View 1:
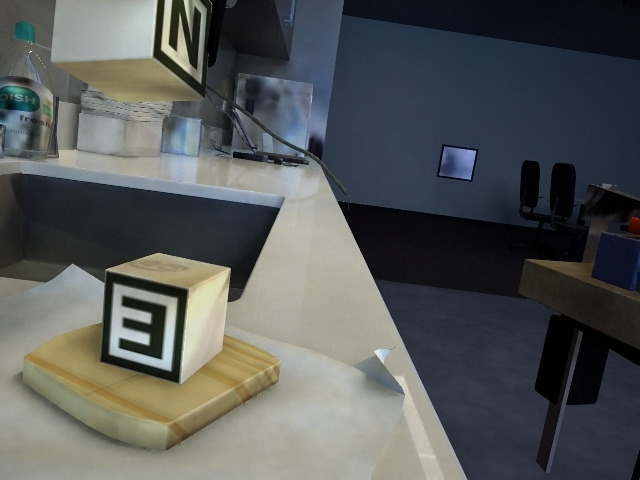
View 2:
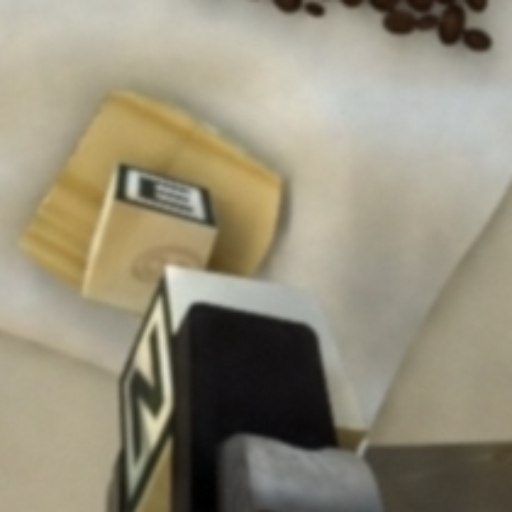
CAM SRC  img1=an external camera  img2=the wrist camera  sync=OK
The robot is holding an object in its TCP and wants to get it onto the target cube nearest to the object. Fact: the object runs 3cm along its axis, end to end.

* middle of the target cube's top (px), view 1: (172, 268)
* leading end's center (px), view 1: (133, 83)
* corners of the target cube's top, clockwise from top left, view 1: (102, 268), (157, 252), (232, 267), (190, 287)
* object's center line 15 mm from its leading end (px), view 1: (138, 31)
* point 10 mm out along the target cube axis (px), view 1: (174, 238)
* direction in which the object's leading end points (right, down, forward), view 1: [-0.06, 1.00, -0.08]
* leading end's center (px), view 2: (216, 335)
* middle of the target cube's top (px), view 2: (150, 265)
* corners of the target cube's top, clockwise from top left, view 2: (111, 199), (220, 228), (186, 327), (79, 301)
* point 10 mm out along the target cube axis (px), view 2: (150, 283)
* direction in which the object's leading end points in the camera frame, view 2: [-0.15, -0.45, 0.88]
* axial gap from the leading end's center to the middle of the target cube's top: 55 mm
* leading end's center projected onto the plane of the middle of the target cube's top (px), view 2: (196, 220)
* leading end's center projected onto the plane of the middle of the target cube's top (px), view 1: (120, 273)
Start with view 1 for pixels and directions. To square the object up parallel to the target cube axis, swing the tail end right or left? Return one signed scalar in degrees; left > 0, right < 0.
1
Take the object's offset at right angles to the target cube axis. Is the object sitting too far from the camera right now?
No
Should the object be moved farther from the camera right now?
Yes
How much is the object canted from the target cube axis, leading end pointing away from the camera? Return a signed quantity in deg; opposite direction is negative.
-16
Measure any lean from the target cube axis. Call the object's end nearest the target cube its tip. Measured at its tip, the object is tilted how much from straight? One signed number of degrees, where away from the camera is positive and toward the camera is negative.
-16°
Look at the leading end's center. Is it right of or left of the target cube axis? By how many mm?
15 mm left
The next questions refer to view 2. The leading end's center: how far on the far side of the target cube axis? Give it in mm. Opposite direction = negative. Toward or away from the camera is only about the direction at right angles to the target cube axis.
-11
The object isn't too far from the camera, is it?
No, it isn't.
